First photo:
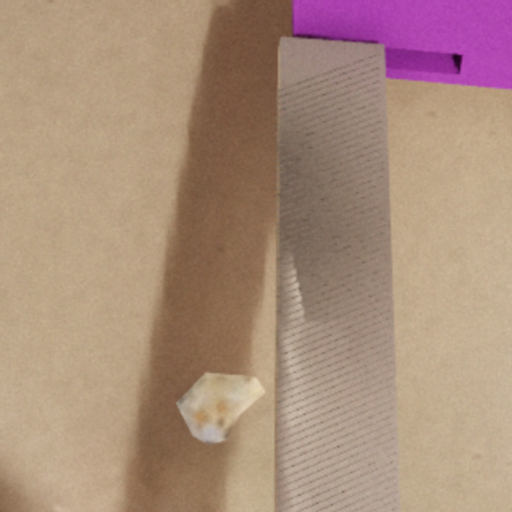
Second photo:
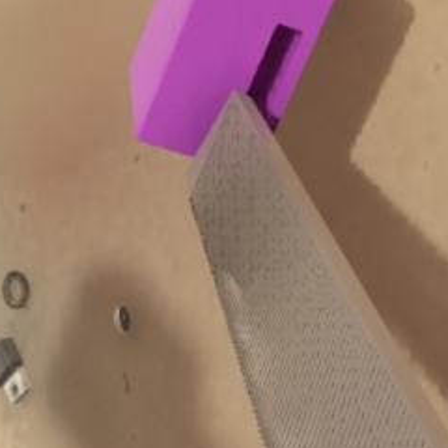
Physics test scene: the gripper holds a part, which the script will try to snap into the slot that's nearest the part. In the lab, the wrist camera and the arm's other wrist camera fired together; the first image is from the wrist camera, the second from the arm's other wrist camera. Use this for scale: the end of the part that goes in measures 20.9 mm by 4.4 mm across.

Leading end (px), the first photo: (331, 44)
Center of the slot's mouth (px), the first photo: (403, 59)
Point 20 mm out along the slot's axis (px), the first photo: (394, 151)
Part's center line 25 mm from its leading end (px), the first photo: (331, 164)
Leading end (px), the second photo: (217, 134)
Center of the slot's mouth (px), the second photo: (268, 77)
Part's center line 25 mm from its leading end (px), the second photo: (239, 185)
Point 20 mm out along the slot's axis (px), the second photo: (285, 120)
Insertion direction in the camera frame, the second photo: [-0.13, -0.37, 0.92]
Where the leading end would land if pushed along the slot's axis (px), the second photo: (215, 128)
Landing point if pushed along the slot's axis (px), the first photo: (332, 31)

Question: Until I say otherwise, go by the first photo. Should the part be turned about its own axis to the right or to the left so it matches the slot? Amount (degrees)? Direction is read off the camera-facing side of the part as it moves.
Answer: 10 degrees left

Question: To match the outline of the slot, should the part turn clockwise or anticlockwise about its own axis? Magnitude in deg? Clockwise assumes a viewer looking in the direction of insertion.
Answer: 10 degrees anticlockwise

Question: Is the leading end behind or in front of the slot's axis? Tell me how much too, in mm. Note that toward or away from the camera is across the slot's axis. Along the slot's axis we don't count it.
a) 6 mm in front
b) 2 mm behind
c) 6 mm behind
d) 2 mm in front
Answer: a

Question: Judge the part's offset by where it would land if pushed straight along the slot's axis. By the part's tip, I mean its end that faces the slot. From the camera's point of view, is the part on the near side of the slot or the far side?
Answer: The near side.

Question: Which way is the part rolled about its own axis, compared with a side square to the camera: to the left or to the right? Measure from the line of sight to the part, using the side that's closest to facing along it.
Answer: Right

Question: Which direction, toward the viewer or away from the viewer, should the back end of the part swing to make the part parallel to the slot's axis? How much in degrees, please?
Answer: 1 degree toward

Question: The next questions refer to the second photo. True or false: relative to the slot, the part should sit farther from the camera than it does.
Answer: False

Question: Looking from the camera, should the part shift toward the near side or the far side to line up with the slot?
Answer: Near side

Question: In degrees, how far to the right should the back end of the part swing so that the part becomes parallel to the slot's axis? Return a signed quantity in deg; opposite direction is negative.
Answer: -4

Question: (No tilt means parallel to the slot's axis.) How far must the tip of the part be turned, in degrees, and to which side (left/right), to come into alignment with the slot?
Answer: 4 degrees, right
